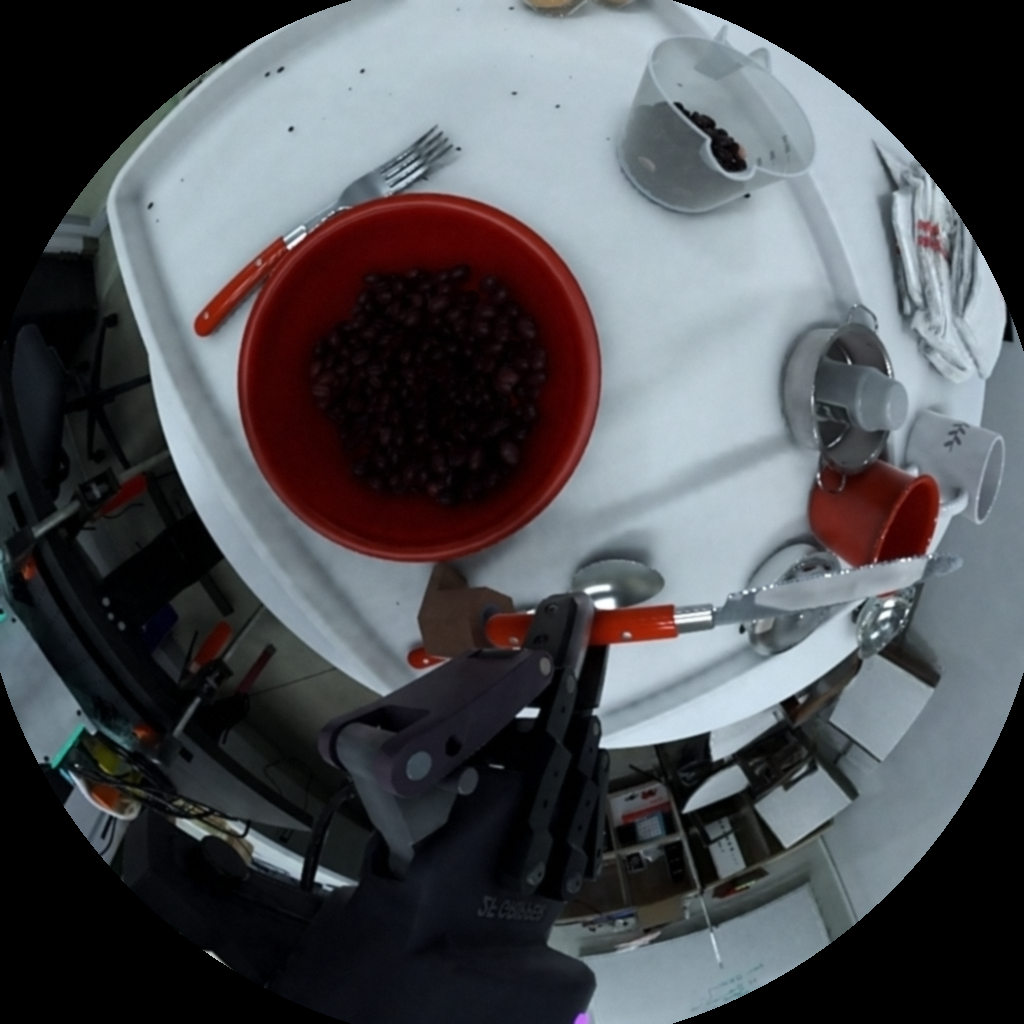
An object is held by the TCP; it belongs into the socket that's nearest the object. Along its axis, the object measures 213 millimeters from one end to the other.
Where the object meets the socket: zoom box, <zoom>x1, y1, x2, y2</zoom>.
<zoom>450, 540, 650, 740</zoom>
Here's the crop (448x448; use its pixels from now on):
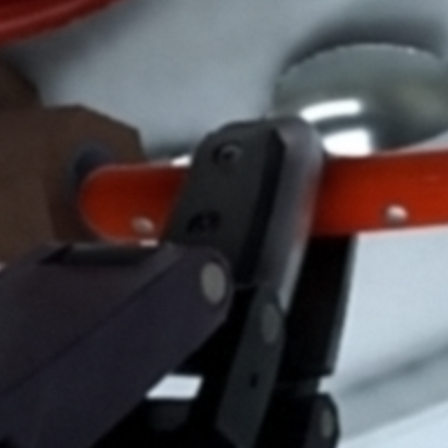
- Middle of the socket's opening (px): (102,194)
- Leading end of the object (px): (86,204)
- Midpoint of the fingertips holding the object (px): (288,181)
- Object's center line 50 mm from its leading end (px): (309,197)
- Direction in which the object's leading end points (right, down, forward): [-0.84, 0.18, 0.51]
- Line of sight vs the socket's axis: 51°
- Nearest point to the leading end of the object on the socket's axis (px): (112,194)
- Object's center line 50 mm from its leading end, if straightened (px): (300,198)
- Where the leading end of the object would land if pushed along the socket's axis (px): (77,204)
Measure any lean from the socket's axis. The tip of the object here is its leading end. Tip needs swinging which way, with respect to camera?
Away from the camera.
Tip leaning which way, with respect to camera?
Toward the camera.
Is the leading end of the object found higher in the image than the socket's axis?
No
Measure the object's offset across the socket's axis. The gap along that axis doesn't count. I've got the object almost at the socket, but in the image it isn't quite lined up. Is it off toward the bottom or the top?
bottom
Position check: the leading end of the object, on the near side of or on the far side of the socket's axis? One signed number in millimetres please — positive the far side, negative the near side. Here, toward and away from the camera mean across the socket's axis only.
-8.7
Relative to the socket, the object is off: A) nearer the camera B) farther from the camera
A
